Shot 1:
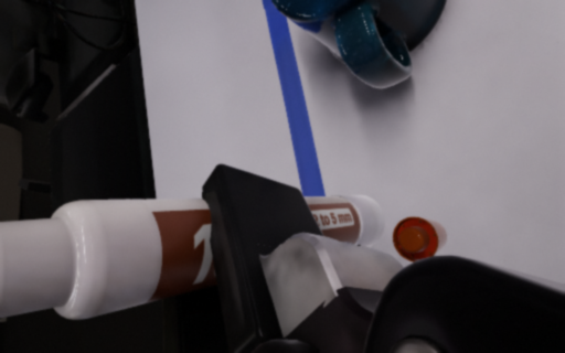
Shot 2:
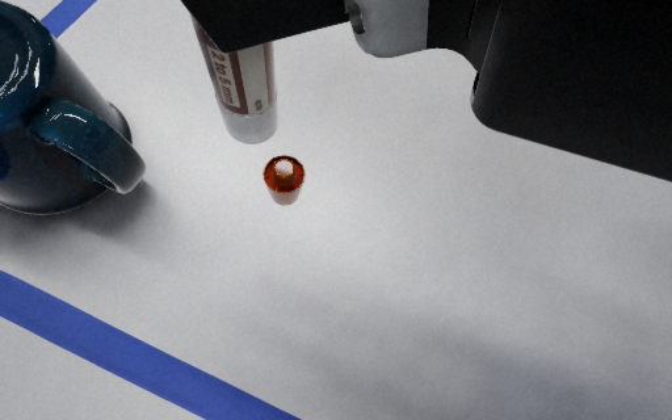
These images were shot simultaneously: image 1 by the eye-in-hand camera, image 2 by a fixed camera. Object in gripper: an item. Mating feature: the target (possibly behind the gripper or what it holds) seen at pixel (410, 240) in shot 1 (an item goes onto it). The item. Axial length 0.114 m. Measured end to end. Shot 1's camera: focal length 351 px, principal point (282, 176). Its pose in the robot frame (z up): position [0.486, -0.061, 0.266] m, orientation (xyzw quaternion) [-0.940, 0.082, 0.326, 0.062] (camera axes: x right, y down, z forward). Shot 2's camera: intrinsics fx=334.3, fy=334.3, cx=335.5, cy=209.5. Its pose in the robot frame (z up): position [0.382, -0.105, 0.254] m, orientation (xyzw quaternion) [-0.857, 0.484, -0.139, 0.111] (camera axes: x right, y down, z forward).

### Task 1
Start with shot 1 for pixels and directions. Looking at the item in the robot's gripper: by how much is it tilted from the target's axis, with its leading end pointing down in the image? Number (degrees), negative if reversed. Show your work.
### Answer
Leading end at (360, 220)
50 mm back along its center line: (260, 234)
If it were straight, that would be at (264, 228)
The difference has a component of 4.6 px down in the image
At about 4.31 px/mm, that's 4.6 / 4.31 = 1.1 mm
Its tail end leans asin(1.1 / 50) = 1° that way, so its leading end points up in the image
So: -1
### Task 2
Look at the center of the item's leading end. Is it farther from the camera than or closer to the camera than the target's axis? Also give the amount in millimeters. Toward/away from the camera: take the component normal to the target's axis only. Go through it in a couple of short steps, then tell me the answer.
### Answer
Shot 1: leading end at (360, 220), target at (410, 240)
Shot 2: leading end at (251, 121), target at (284, 168)
Let g be the gap along the axis, d the offset away from shot 1's camera, and s the offset downward in shot 1
s ≈ -9.8 mm
In shot 1 it looks 13.6 mm out along the axis: 0.33 g + 0.94 d + 0.09 s = 13.6
In shot 2 it looks 16.1 mm out along the axis: 0.44 g - 0.76 d - 0.47 s = 16.1
Solving: g = 32.8 mm, d = 3.9 mm
So: Farther, 3.9 mm
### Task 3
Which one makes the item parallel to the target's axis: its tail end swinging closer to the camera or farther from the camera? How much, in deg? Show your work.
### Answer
If it were straight, the item would be seen about 26° from end-on
It's seen about 28° from end-on
Its tail end leans 28 - 26 = 2° farther from the camera, so its leading end points closer to the camera
So: Closer, 2 deg
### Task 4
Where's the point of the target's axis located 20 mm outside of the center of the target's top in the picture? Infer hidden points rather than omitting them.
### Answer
(391, 244)
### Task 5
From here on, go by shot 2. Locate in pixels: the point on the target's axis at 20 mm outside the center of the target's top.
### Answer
(283, 145)
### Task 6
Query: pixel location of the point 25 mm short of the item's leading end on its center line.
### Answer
(242, 70)
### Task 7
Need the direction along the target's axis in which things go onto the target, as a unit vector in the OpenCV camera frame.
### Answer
[-0.13, 0.32, 0.94]
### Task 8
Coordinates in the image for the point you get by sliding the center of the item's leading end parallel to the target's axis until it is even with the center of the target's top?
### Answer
(259, 164)
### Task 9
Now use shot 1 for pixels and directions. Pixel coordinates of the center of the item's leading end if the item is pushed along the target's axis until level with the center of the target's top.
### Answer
(396, 218)
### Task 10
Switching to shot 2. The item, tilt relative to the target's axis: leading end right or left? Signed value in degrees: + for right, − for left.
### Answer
0
